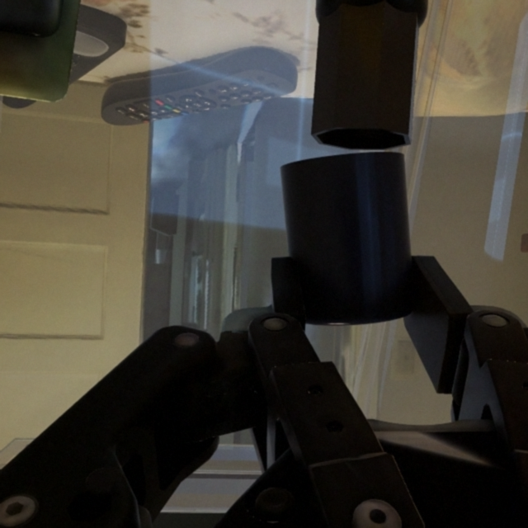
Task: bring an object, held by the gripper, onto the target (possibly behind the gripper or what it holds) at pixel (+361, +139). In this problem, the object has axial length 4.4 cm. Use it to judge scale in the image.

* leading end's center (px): [341, 161]
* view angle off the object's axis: 84 degrees
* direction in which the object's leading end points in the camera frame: [-0.09, -0.99, -0.05]
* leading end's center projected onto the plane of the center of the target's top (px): [342, 136]
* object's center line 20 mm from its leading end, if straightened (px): [336, 232]

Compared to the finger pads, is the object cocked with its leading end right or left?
left

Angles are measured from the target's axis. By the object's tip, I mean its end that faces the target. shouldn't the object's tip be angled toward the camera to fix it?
no

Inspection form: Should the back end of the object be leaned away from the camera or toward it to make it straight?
The back end should be leaned 5° toward the camera.

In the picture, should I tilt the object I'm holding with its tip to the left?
No

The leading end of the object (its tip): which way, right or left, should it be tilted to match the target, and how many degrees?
Right, 9°

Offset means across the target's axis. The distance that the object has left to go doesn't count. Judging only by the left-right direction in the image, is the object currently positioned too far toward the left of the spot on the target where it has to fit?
Yes

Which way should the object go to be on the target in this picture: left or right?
right

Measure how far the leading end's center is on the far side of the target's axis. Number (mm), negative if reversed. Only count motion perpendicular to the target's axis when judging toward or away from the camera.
-2.9

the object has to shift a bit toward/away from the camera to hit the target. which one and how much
away, 2.9 mm
